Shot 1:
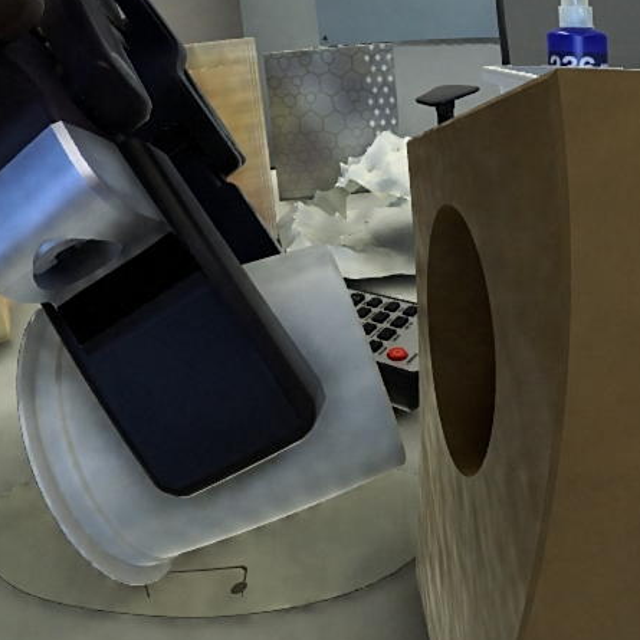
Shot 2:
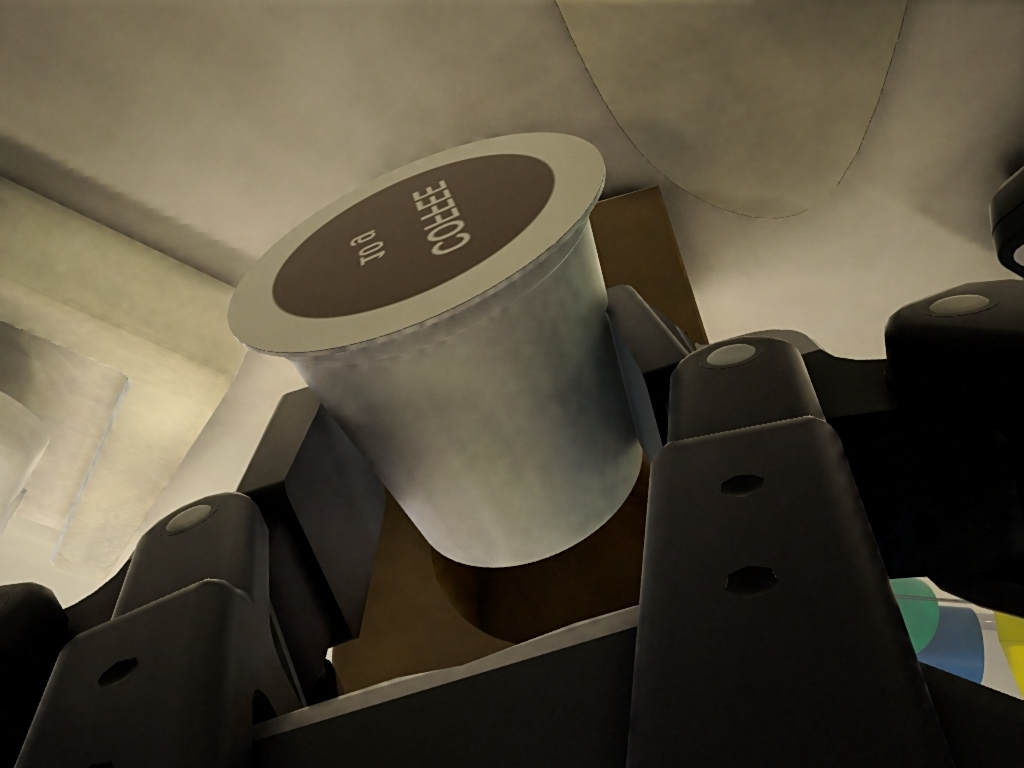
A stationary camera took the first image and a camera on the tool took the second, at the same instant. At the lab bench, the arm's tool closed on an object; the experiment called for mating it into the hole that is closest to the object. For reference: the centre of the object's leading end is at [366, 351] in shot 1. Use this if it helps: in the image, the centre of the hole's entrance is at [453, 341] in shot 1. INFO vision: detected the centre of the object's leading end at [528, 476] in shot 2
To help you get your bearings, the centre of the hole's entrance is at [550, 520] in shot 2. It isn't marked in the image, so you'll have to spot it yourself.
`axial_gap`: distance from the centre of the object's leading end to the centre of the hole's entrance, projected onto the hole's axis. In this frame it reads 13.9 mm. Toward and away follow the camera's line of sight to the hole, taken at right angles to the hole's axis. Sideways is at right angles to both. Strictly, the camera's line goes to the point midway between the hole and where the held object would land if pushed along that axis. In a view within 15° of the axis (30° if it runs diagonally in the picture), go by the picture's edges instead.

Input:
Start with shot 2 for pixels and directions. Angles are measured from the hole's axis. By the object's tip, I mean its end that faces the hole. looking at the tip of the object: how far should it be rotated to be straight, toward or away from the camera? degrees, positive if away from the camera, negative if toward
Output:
+16°
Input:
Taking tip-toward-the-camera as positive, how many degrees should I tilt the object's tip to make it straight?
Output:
-16 degrees
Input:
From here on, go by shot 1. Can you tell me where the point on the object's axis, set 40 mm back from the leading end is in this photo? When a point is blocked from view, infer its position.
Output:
[135, 430]
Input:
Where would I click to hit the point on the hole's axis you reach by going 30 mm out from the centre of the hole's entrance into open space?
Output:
[263, 356]
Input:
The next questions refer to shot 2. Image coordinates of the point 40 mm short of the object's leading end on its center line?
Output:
[425, 258]
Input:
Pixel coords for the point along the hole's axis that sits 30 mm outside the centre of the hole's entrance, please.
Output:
[499, 420]
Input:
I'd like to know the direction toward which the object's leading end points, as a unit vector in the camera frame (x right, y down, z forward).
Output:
[0.35, 0.77, 0.54]
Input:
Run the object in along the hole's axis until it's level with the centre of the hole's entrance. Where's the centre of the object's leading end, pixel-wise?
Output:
[549, 518]
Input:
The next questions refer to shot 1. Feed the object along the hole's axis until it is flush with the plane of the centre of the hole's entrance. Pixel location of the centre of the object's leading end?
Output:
[454, 343]
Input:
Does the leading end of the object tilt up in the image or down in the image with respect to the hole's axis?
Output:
Up
